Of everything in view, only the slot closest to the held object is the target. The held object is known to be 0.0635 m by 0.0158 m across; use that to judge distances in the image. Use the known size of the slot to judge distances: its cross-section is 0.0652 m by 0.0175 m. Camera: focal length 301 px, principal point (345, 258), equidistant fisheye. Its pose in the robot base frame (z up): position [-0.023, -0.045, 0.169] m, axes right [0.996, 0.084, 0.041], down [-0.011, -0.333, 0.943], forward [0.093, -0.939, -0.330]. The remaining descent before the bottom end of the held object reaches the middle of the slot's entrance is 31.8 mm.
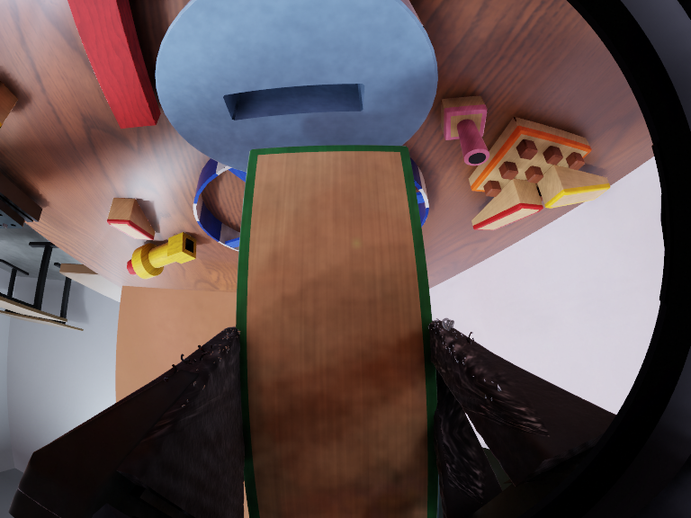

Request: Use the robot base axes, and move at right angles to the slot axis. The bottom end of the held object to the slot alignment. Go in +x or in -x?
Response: -x

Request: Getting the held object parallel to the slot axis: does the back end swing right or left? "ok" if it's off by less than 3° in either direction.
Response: ok

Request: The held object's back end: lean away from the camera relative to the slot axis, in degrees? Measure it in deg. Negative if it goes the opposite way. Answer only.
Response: +2

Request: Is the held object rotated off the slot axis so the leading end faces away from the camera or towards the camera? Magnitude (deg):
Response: Towards, 2°

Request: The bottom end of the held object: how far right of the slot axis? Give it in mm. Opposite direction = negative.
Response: +16.3

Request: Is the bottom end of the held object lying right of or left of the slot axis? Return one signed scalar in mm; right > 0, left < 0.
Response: +16.3

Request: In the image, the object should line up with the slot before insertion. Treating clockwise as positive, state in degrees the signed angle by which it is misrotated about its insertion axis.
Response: +2°

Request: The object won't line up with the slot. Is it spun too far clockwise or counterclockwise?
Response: It's spun 2° too far clockwise.

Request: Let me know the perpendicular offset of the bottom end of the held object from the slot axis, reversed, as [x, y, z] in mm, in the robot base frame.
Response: [-16.2, 2.9, 0.0]

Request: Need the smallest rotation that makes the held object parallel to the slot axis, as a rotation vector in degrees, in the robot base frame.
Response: [-2, 0, 0]

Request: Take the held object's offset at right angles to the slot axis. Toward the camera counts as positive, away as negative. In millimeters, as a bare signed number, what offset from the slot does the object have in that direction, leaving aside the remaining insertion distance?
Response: -2.3

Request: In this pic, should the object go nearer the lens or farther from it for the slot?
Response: Nearer

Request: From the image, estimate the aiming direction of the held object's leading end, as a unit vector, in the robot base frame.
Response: [-0.01, 0.04, -1.00]
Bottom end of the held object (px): (329, 155)
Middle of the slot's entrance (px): (293, 100)
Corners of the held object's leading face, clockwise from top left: (249, 147), (408, 144), (400, 166), (257, 169)
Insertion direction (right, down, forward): [-0.04, -0.94, 0.33]
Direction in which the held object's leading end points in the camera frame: [-0.04, -0.96, 0.29]
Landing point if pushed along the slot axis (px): (328, 105)
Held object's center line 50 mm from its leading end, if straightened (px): (331, 272)
